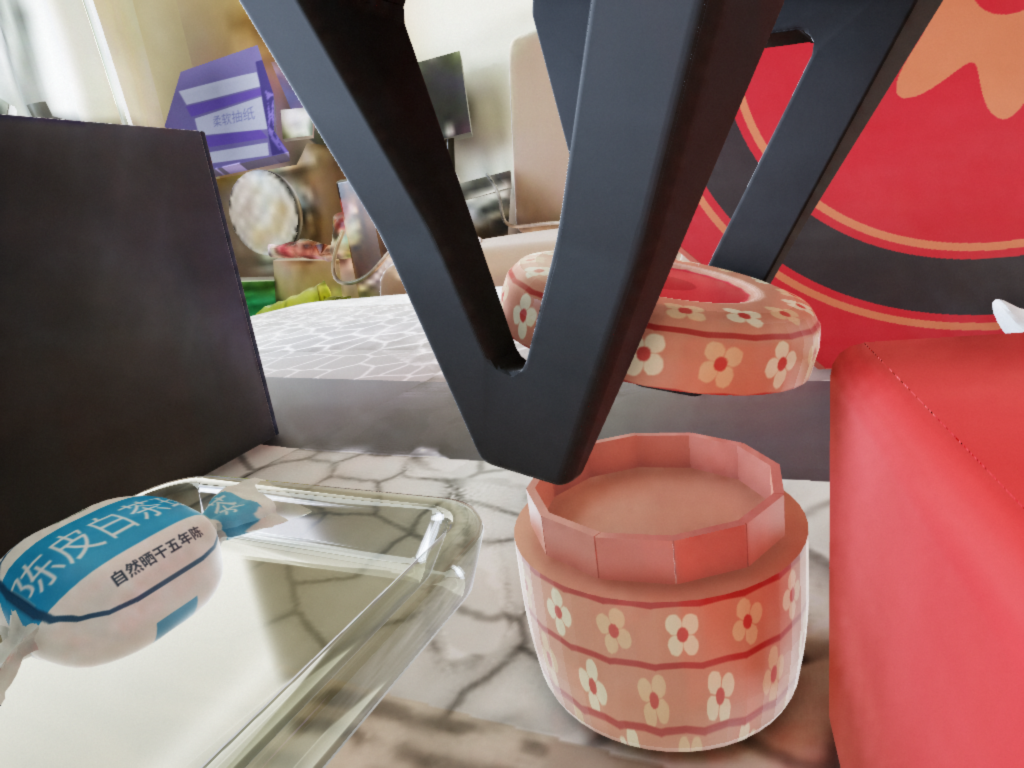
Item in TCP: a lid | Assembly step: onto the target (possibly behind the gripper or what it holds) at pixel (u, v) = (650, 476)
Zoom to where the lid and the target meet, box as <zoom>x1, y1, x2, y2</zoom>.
<zoom>390, 180, 910, 700</zoom>
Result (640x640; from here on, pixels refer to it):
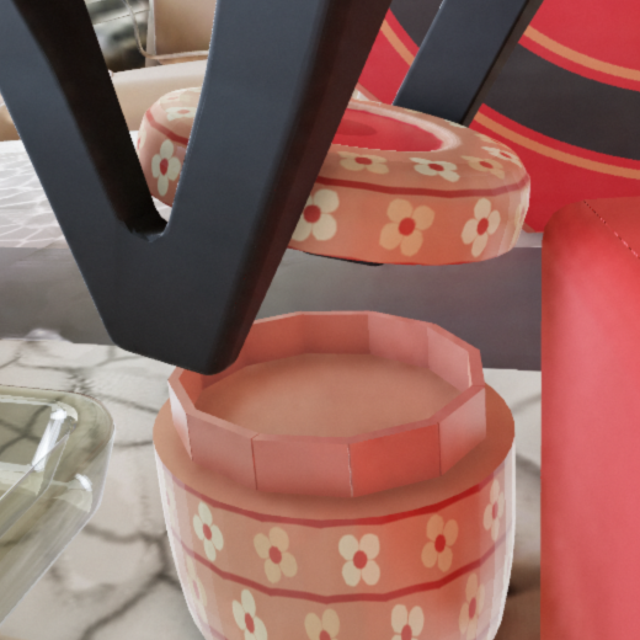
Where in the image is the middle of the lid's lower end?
(319, 190)
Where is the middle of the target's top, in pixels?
(320, 364)
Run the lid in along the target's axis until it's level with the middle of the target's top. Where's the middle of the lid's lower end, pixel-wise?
(331, 361)
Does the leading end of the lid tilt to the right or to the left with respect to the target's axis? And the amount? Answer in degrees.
15° left
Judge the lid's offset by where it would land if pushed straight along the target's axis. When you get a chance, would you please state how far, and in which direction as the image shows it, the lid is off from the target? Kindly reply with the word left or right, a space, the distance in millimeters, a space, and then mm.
right 2 mm
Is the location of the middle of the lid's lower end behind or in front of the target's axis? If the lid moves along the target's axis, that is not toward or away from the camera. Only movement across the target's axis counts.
Behind
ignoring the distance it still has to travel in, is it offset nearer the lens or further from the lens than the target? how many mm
further from the lens, 1 mm
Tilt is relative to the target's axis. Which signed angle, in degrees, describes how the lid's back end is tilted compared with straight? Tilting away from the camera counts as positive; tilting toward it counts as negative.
-3°
